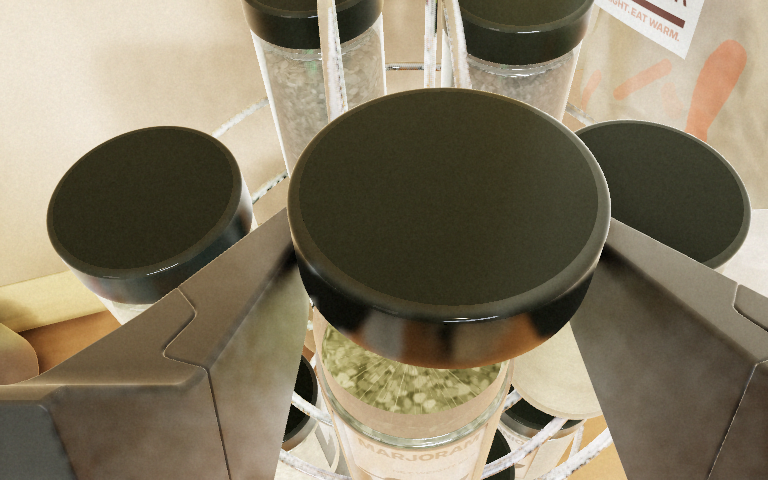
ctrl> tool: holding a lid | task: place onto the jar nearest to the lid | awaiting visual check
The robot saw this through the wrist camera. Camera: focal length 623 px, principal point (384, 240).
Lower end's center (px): (442, 239)
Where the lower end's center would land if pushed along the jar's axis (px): (436, 352)
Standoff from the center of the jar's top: 42 mm
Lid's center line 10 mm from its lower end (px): (445, 193)
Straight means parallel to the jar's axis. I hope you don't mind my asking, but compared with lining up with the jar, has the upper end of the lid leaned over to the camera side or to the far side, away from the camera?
Far side
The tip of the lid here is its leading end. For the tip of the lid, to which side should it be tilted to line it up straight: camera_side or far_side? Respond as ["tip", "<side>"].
["tip", "far_side"]
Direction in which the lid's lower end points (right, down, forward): [0.03, 0.64, 0.77]
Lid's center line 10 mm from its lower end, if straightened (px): (444, 198)
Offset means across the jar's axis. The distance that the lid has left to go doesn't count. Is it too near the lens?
Yes
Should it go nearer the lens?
No
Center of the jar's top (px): (414, 339)
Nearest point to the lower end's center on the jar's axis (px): (412, 222)
